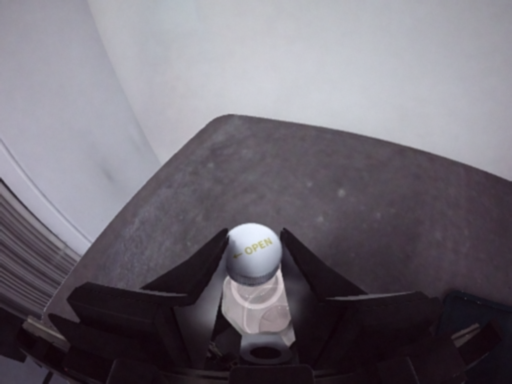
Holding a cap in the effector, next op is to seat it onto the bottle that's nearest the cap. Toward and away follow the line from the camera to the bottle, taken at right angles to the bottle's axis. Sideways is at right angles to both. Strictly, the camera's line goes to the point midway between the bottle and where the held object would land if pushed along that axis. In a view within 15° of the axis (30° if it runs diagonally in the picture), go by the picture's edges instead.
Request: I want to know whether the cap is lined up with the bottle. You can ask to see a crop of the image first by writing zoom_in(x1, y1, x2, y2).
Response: zoom_in(200, 230, 300, 330)
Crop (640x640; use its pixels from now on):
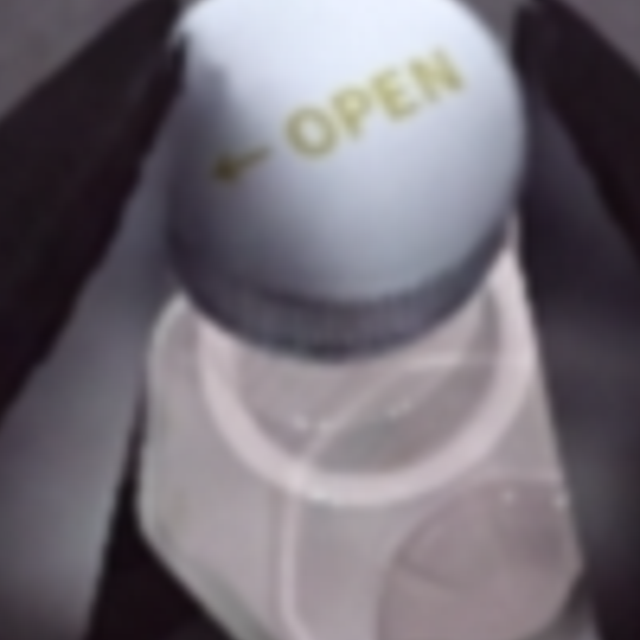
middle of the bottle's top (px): (337,288)
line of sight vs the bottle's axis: 24 degrees
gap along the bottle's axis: 3.7 mm
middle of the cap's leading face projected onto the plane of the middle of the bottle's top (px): (336,212)
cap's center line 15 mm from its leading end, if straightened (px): (288,112)
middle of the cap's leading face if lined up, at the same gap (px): (328,272)

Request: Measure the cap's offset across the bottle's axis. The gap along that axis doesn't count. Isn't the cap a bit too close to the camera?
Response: No

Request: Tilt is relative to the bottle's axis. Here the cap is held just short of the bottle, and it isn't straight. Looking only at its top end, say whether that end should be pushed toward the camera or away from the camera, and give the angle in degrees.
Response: Away from the camera, 8°

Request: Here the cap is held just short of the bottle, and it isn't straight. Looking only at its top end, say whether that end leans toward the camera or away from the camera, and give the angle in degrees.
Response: Toward the camera, 8°

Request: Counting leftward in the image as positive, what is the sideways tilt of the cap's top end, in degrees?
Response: -11°

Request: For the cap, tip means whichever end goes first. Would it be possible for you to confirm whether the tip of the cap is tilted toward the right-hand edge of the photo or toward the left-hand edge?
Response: It is tilted toward the left-hand edge.
